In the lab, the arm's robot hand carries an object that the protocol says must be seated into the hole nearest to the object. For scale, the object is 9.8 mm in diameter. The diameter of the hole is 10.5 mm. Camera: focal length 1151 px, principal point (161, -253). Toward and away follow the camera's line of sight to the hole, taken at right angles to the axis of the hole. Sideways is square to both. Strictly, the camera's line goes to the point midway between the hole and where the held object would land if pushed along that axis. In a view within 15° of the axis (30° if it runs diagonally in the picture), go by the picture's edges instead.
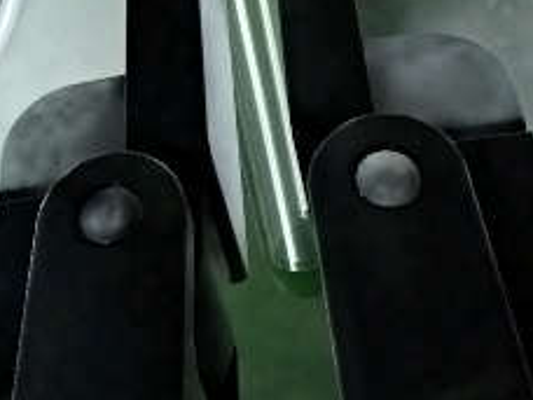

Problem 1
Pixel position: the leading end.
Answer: (300, 241)
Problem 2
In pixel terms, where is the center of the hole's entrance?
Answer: (311, 257)
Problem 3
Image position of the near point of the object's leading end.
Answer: (318, 268)
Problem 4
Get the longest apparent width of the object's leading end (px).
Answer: 81 px
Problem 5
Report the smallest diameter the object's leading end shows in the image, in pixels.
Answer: 61 px
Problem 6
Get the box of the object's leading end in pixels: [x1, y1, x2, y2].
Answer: [260, 211, 340, 272]
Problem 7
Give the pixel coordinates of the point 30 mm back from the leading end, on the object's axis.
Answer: (258, 34)
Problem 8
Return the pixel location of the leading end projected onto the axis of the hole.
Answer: (302, 243)
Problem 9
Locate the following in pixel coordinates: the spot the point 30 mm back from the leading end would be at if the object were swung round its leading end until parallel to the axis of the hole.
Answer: (194, 80)
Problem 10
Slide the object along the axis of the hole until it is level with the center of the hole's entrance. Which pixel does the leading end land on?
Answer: (309, 254)
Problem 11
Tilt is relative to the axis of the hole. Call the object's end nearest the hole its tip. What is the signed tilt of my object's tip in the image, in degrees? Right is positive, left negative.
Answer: -17°
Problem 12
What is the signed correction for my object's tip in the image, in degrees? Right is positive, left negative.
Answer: 17°
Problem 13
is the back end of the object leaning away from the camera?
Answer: yes
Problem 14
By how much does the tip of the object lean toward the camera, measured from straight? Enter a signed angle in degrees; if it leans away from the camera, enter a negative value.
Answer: 3°
